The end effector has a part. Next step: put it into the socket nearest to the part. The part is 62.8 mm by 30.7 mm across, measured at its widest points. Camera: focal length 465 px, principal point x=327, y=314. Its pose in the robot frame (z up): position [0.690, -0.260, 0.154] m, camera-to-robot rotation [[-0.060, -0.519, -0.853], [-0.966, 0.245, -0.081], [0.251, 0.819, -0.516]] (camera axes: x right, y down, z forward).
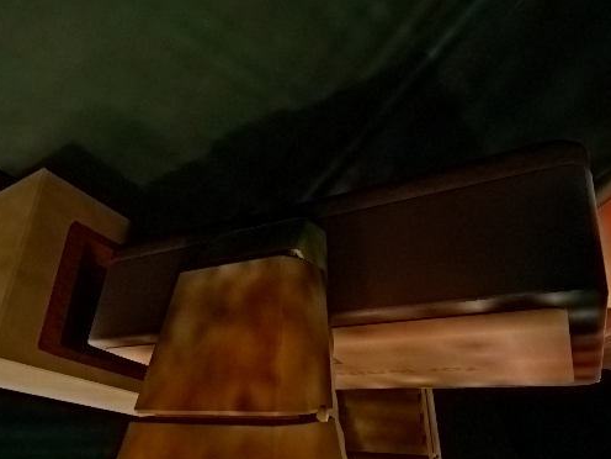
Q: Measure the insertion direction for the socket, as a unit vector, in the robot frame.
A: [-0.43, 0.85, -0.31]

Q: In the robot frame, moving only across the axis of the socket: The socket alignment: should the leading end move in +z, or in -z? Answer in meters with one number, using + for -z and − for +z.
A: 0.0031

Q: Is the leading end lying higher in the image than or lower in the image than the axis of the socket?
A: lower

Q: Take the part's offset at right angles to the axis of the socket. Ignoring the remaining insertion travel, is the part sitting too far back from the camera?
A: No.

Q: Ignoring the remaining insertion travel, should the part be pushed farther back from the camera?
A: Yes.

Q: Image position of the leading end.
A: x=175, y=329

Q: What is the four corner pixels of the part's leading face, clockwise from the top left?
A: x=111, y=247, x=238, y=319, x=225, y=393, x=83, y=344

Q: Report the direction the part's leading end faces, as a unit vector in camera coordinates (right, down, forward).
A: [-0.89, 0.09, 0.45]

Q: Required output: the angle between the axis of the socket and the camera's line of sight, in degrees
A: 44

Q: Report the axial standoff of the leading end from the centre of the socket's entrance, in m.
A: 0.0081

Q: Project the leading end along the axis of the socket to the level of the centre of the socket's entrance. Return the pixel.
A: x=158, y=333

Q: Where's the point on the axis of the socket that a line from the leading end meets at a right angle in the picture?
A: x=180, y=321

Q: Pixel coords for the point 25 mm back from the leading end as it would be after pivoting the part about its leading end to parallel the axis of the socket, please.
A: x=233, y=315
